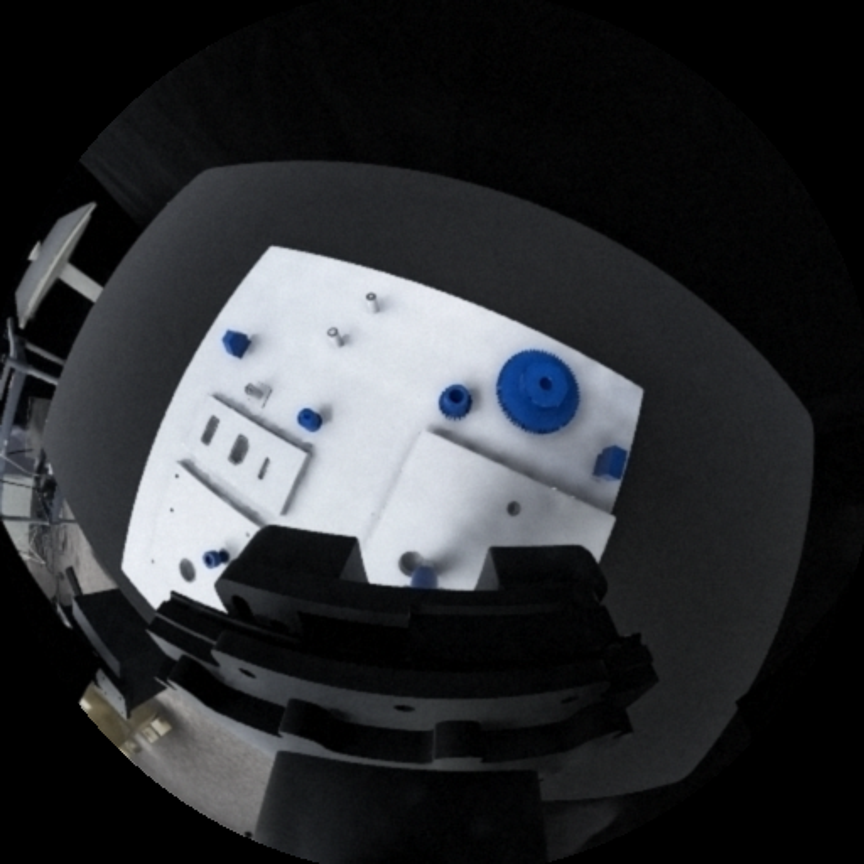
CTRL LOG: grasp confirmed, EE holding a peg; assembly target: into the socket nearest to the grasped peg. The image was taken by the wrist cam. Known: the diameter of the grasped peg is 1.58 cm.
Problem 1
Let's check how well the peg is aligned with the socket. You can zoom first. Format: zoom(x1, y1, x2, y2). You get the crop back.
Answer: zoom(330, 490, 500, 660)
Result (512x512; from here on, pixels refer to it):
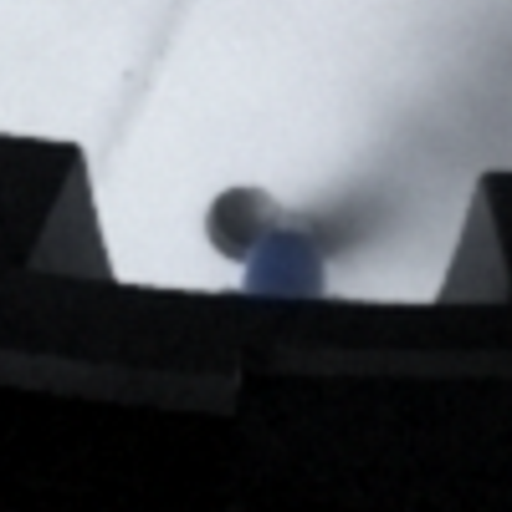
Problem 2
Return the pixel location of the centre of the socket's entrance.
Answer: (247, 225)
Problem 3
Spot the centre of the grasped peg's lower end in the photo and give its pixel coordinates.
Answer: (285, 264)
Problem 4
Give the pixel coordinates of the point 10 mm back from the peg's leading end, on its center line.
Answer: (284, 285)
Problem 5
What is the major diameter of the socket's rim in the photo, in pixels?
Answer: 82
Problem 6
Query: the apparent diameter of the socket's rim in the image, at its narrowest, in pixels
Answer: 76
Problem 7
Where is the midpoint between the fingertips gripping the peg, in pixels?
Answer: (278, 309)
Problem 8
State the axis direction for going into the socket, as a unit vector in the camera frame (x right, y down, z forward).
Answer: [0.01, 0.20, 0.98]
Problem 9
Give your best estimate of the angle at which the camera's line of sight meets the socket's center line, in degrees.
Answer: 13.9
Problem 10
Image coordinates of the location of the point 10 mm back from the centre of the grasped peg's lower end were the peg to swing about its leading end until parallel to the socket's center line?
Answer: (284, 278)
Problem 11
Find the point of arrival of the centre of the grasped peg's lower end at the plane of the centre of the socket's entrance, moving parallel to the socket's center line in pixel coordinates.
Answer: (286, 254)
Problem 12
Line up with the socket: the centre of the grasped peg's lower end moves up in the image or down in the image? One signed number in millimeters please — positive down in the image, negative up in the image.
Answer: -6
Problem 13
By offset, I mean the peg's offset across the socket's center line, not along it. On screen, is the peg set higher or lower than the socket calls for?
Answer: lower
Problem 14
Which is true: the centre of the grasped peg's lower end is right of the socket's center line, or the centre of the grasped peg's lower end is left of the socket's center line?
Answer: right
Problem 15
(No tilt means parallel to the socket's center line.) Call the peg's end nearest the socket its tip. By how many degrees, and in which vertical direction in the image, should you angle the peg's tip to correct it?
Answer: 8.0° down
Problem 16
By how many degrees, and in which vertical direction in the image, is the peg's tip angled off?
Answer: 8.0° up
